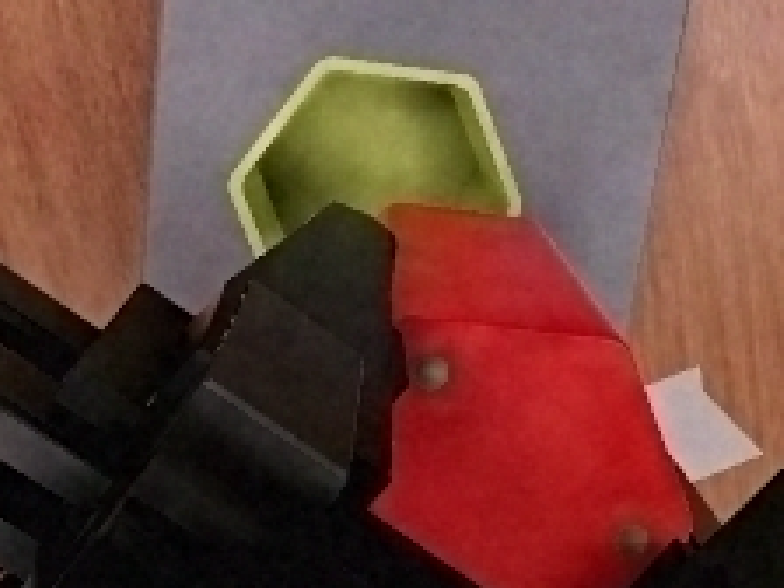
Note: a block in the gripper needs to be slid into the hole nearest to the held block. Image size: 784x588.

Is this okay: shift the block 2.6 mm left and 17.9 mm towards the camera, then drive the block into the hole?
Not yet. Tilt the block's rear end 4.0 degrees right and 4.2 degrees away from the camera, pivoting on its leading end. Then make that move, and guide it straight in.
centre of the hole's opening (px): [377, 197]
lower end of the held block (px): [440, 335]
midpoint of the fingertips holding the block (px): [453, 379]
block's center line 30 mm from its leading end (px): [463, 460]
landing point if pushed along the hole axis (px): [423, 287]
